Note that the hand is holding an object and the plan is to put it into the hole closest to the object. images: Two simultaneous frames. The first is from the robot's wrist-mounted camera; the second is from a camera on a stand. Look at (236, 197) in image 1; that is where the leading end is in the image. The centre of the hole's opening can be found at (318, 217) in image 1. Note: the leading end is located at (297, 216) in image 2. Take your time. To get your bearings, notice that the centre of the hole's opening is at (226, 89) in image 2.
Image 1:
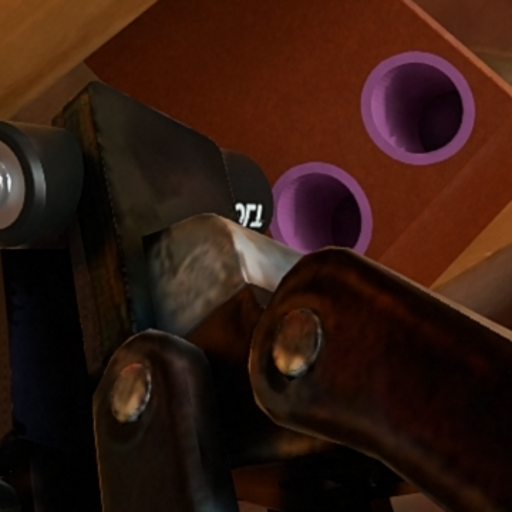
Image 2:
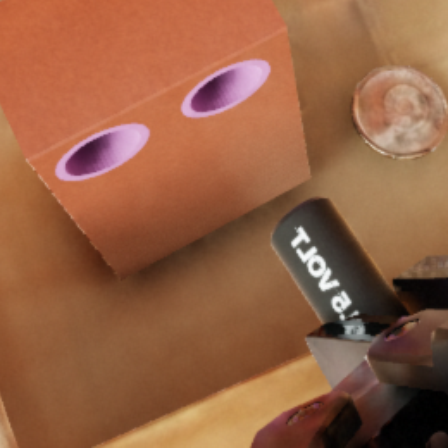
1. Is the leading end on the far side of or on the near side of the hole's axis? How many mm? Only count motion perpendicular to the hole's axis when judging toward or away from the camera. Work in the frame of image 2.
0 mm
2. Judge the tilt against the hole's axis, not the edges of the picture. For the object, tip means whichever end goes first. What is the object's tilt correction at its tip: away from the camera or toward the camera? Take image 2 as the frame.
The tip needs 2° toward the camera.
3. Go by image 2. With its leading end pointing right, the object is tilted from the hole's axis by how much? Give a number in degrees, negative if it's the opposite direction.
-6
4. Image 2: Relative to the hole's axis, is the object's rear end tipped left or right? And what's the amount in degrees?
6° right
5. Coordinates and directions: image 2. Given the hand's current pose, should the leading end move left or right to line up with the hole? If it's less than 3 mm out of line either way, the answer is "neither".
neither
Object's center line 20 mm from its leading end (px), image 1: (150, 194)
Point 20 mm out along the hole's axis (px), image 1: (258, 201)
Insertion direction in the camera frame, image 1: [0.53, 0.16, 0.83]
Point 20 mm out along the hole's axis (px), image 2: (279, 187)
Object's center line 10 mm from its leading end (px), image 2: (331, 265)
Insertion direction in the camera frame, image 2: [-0.49, -0.79, 0.36]
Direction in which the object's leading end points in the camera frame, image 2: [-0.58, -0.72, 0.37]
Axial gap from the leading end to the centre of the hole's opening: 26 mm
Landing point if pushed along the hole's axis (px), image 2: (228, 88)
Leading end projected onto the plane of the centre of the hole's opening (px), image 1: (316, 218)
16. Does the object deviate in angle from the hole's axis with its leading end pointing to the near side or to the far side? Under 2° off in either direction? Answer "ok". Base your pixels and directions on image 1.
ok
